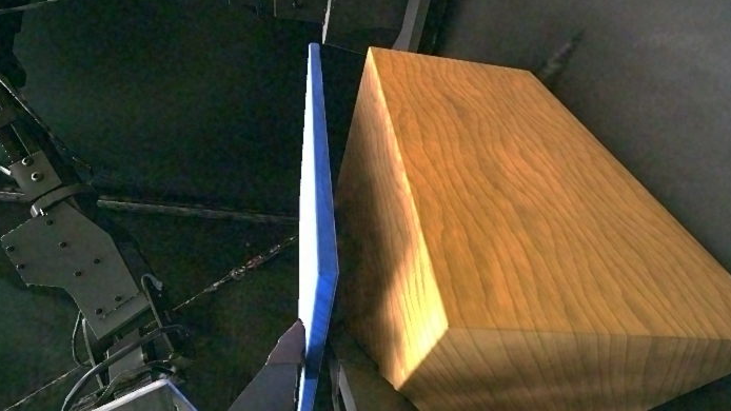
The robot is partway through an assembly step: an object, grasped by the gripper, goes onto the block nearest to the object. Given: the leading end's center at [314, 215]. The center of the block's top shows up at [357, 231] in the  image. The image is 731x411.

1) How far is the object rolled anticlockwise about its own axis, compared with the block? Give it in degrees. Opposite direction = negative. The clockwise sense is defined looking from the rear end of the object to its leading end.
1
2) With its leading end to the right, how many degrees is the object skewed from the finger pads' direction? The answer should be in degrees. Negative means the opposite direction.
89
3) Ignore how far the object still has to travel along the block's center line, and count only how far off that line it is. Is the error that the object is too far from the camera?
Yes
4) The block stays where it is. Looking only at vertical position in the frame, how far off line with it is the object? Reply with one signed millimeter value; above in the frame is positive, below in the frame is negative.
+6.7 mm
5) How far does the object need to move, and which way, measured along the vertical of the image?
6.7 mm toward the bottom
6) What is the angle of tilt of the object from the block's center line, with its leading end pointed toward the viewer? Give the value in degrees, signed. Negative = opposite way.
2
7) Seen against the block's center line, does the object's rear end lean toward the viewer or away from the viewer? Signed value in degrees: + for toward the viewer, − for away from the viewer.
-2
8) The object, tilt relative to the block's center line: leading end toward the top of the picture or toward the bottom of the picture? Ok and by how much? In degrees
up, 3°
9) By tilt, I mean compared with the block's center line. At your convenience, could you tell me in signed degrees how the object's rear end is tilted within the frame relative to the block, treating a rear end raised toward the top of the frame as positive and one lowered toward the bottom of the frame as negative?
-3°
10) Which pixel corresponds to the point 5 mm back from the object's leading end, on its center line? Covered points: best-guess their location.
[305, 215]
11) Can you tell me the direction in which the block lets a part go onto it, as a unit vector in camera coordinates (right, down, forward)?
[0.99, 0.10, 0.14]
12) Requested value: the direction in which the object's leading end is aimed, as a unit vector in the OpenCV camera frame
[0.99, 0.04, 0.12]
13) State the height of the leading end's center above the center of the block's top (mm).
21.0 mm
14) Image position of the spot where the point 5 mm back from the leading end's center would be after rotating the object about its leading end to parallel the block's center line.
[305, 214]
